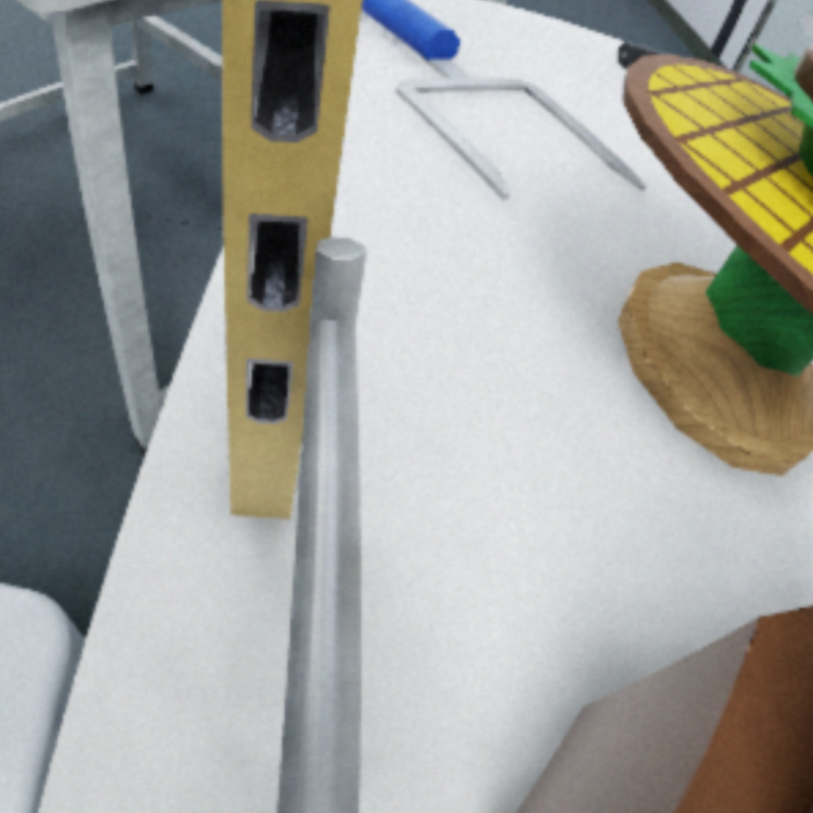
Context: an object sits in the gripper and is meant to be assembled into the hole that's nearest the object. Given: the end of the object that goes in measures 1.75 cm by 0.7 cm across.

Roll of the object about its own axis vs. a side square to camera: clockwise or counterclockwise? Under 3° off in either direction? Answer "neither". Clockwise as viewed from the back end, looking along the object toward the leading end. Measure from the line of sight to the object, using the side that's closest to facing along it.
clockwise

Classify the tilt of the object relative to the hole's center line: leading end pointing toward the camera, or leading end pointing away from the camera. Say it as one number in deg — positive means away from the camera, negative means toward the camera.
12

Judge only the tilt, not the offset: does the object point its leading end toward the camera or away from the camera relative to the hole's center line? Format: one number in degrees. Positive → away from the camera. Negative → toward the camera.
12

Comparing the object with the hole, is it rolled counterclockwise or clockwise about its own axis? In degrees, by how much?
counterclockwise, 1°

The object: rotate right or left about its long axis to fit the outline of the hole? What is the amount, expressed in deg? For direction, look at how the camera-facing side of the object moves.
right, 1°

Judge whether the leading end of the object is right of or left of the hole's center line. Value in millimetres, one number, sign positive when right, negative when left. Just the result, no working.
9.4

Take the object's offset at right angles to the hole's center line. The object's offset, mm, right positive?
9.4 mm

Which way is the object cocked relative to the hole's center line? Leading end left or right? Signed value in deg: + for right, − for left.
1
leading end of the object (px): (335, 285)
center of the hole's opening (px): (275, 266)
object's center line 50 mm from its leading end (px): (332, 550)
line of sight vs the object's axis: 31°
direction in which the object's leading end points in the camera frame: [0.07, -0.77, 0.64]
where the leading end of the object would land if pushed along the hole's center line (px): (335, 265)
